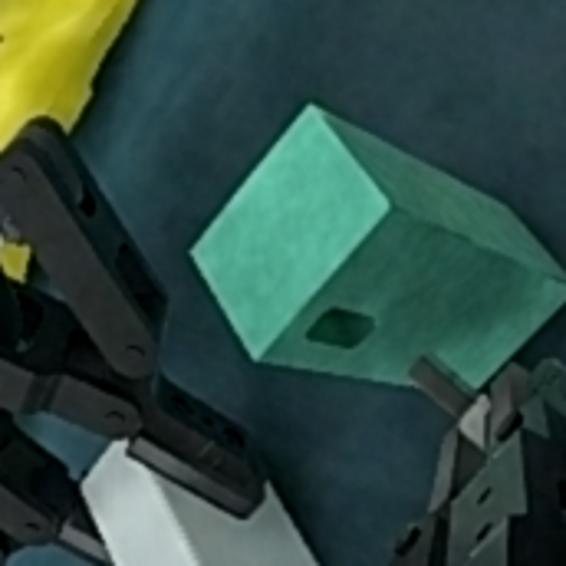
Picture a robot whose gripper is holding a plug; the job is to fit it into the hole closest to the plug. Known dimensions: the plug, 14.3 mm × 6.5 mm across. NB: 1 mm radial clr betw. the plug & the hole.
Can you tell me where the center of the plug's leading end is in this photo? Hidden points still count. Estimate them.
(418, 362)

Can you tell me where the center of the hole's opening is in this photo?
(342, 328)

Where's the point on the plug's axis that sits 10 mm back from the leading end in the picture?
(461, 400)

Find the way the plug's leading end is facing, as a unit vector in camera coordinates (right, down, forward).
[-0.76, -0.65, 0.06]

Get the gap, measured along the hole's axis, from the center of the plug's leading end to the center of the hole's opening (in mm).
14.8

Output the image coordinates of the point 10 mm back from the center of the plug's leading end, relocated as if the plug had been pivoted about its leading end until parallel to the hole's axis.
(449, 405)

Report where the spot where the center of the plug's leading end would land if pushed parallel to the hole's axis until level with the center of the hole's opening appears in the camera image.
(375, 303)

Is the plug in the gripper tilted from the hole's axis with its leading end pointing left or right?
Left

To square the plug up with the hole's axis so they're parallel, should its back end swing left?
Yes

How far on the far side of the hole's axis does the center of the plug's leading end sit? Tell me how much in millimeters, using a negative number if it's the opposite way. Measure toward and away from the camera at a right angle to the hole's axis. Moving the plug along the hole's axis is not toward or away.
-0.6

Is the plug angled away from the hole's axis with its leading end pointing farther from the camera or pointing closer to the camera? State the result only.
Closer

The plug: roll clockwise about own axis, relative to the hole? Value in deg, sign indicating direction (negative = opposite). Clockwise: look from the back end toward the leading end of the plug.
10

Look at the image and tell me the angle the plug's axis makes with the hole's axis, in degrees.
26
